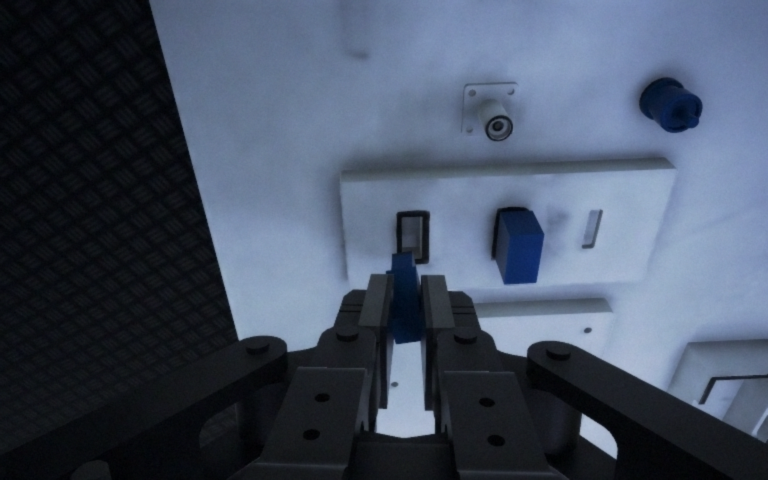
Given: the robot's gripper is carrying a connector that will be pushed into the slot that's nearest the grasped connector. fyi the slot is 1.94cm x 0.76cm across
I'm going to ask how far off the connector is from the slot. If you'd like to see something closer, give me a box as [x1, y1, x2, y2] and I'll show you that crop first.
[300, 160, 480, 340]
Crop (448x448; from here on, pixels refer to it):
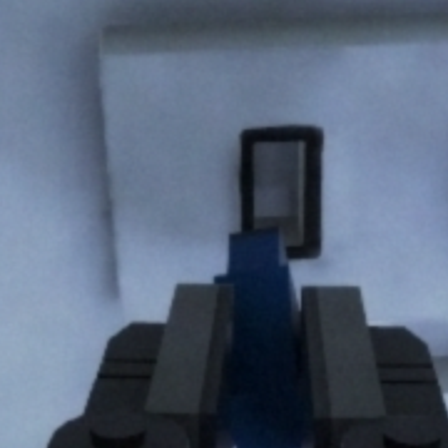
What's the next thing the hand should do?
Swing the connector's back end 4.2° to the right, pivoting on its leading end. Turn it 11.3° clockwise, as seen from its back end. Shift the connector 3 mm to the right and 3 mm further from the camera. Then push it straight in.
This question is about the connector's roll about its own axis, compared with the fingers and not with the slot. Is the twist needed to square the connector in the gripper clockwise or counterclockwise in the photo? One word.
clockwise
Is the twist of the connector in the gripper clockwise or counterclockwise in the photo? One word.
counterclockwise
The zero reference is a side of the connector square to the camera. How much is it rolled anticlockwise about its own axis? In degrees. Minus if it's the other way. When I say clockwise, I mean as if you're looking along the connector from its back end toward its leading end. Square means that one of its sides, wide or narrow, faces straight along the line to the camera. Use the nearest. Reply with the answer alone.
11.9
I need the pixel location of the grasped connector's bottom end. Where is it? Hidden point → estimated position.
(268, 285)
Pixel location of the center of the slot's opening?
(279, 197)
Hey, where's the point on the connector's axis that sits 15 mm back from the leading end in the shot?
(267, 361)
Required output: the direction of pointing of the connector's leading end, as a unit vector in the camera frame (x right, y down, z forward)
[0.04, -0.56, 0.83]
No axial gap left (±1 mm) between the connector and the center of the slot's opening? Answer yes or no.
No
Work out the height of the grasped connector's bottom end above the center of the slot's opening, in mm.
24
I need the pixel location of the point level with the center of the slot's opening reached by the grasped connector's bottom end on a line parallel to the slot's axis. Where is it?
(256, 181)
